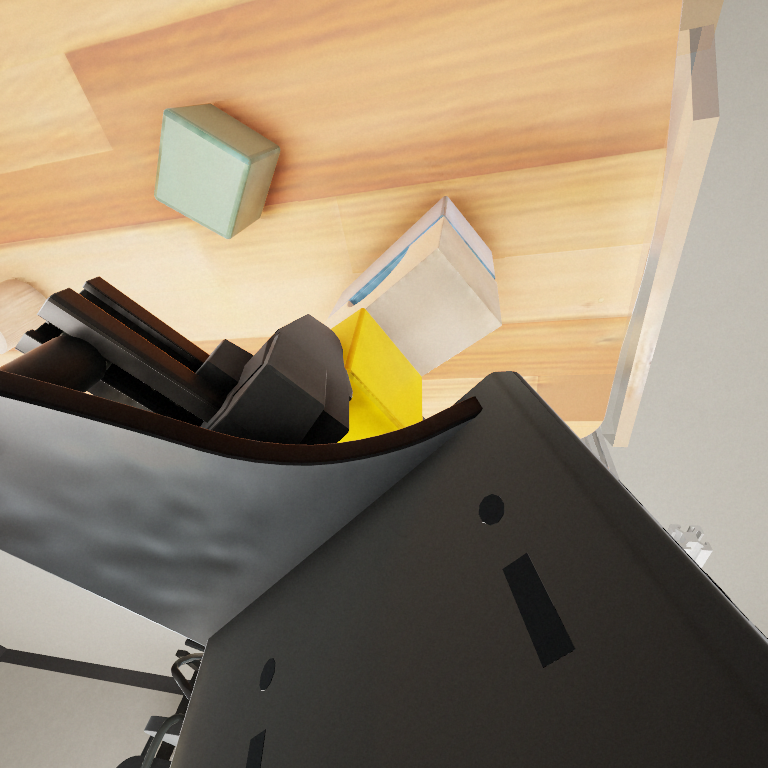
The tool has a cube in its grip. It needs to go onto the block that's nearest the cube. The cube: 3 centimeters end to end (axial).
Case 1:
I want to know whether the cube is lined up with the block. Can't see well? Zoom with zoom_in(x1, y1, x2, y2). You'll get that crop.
zoom_in(190, 60, 600, 470)
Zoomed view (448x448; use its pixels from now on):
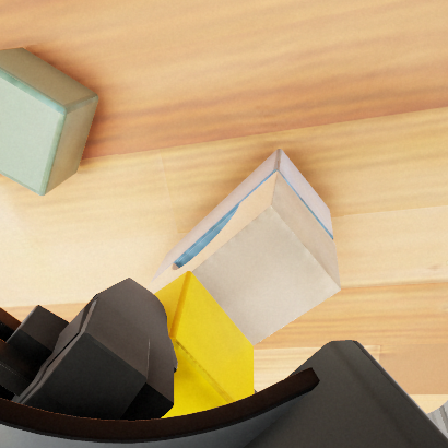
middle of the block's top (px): [221, 313]
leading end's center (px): [182, 334]
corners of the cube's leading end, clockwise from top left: [108, 323], [189, 267], [254, 346], [176, 389]
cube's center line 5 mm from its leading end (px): [179, 345]
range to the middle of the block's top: 12.3 cm
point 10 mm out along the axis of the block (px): [215, 333]
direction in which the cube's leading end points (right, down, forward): [0.07, -0.60, 0.80]
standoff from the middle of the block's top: 12.1 mm
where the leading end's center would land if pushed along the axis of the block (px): [191, 310]
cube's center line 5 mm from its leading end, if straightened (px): [178, 345]

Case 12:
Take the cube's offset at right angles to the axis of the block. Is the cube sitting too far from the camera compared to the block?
Yes

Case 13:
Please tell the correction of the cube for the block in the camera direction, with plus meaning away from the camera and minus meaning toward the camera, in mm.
-2.4 mm

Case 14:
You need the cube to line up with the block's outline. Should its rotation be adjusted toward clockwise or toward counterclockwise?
It should be adjusted toward counterclockwise.

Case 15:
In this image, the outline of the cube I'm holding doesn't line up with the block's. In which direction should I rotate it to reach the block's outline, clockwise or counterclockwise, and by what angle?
Counterclockwise, 7°.

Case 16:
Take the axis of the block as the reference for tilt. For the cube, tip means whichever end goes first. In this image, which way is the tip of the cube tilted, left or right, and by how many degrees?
Left, 5 degrees

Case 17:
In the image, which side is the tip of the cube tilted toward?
Left

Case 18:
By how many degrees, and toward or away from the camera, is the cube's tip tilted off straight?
3 degrees, away from the camera.

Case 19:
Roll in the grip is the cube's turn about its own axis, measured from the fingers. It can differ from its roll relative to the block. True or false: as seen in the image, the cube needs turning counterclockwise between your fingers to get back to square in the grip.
True

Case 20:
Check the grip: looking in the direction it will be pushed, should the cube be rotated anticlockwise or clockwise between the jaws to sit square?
It should be rotated anticlockwise between the jaws.

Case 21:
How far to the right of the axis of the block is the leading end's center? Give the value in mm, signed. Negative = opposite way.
-8.4

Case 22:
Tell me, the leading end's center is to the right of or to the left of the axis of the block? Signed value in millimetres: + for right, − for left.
-8.4
